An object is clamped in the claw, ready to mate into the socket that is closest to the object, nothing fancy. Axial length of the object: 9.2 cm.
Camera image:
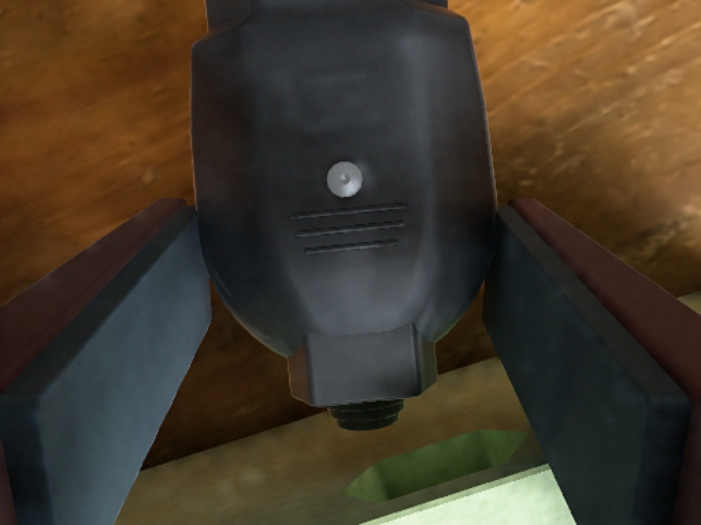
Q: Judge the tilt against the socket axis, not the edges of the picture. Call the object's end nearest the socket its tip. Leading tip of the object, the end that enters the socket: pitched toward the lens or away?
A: Away

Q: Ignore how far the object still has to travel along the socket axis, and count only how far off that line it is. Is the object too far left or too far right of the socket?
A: left

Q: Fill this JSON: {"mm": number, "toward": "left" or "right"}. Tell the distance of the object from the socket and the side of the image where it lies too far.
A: {"mm": 7, "toward": "left"}

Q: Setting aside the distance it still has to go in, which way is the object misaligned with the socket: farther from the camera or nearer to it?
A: Farther

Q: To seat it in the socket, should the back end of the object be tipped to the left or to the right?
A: left
